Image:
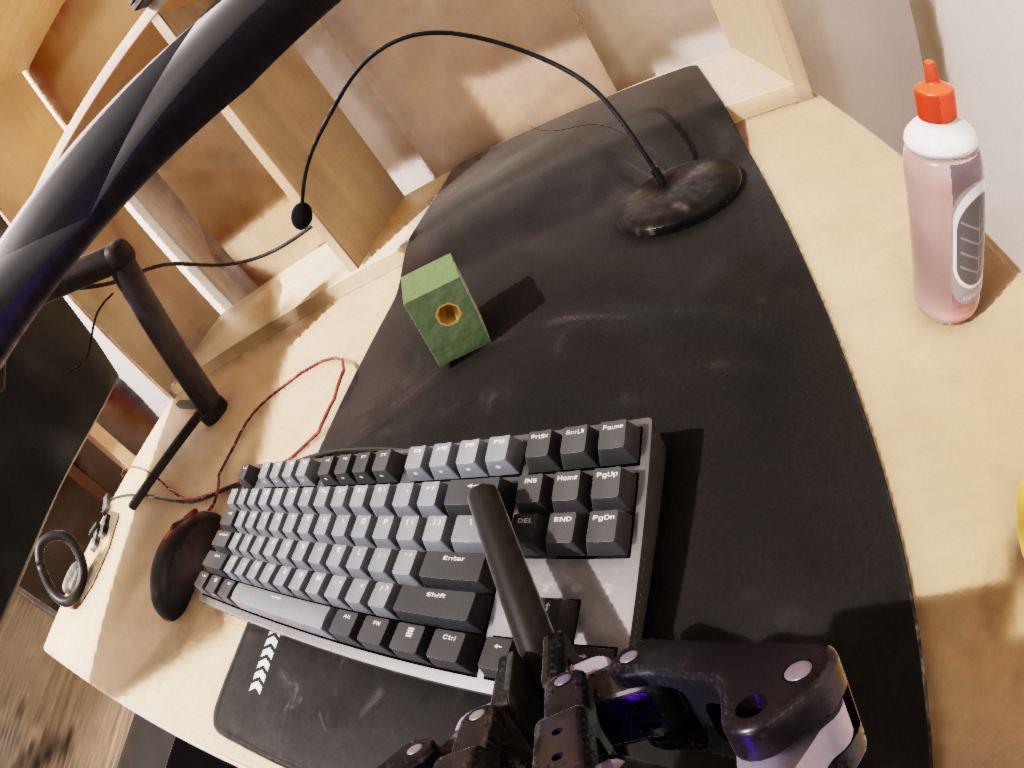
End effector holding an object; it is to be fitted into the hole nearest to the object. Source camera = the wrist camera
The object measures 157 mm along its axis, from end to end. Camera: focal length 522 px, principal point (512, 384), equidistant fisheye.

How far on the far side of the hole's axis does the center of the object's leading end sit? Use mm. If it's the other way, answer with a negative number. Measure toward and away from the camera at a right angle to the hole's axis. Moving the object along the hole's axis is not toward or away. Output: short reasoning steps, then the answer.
Leading end at (482, 492), hole at (448, 314)
Gap along the axis ≈ 185.6 mm
Pushed straight in, it lands at (437, 312)
Its miss has a component of 4.7 px to the near side
Scale that way ≈ 1.2 px/mm
Offset = 4.7 / 1.2 = 3.9 mm
Answer: -3.9

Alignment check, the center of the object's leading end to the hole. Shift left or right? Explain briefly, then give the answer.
Leading end at (482, 492), hole at (448, 314)
Gap along the axis ≈ 185.6 mm
Pushed straight in, it lands at (437, 312)
Its miss has a component of 10.1 px left
Scale that way ≈ 1.35 px/mm
Offset = 10.1 / 1.35 = 7.5 mm
Answer: Right

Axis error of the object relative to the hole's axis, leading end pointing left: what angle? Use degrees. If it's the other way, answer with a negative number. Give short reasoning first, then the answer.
Leading end at (482, 492)
50 mm back along its center line: (513, 581)
If it were straight, that would be at (506, 582)
The difference has a component of 7.5 px right
At about 2.59 px/mm, that's 7.5 / 2.59 = 2.9 mm
Its tail end leans asin(2.9 / 50) = 3° that way, so its leading end points left
Answer: 3
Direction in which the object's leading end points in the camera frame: [-0.28, -0.54, 0.79]
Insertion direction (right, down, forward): [-0.22, -0.55, 0.81]
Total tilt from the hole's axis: 3 degrees
